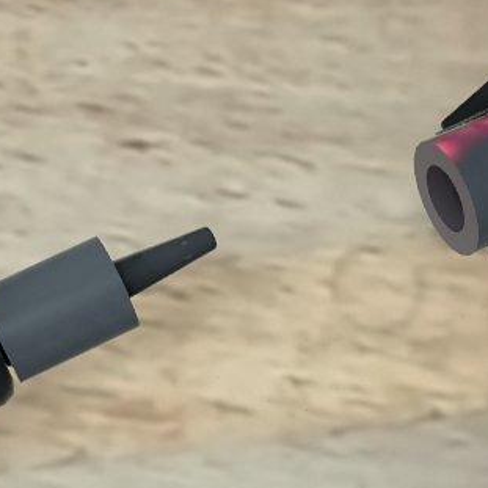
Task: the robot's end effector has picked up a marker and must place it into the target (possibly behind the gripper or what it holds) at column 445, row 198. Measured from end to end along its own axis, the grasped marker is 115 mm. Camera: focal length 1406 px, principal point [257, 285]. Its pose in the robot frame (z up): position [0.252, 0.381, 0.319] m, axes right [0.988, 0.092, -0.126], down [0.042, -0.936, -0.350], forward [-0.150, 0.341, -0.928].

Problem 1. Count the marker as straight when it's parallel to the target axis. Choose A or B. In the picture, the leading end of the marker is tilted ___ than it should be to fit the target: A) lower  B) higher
B
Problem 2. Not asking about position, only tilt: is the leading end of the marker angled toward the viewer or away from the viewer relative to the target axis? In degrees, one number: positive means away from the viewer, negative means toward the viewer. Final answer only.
-4
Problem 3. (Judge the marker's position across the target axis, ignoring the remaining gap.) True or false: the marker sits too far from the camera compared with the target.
False
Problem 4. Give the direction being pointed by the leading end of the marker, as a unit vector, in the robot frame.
[0.83, 0.54, -0.12]
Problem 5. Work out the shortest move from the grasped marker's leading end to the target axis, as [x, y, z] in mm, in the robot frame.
[1.9, -4.9, -4.7]
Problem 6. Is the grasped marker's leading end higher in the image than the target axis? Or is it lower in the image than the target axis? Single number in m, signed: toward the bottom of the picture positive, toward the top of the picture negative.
-0.007
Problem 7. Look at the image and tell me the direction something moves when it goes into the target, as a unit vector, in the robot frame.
[0.83, 0.52, -0.20]
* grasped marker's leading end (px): [212, 236]
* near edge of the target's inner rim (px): [458, 193]
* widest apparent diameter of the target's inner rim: 73 px
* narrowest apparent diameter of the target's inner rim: 28 px
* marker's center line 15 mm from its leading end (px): [97, 291]
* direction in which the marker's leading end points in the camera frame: [0.89, -0.43, 0.17]
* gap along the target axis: 0.030 m
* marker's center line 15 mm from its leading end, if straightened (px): [95, 285]
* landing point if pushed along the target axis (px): [430, 146]
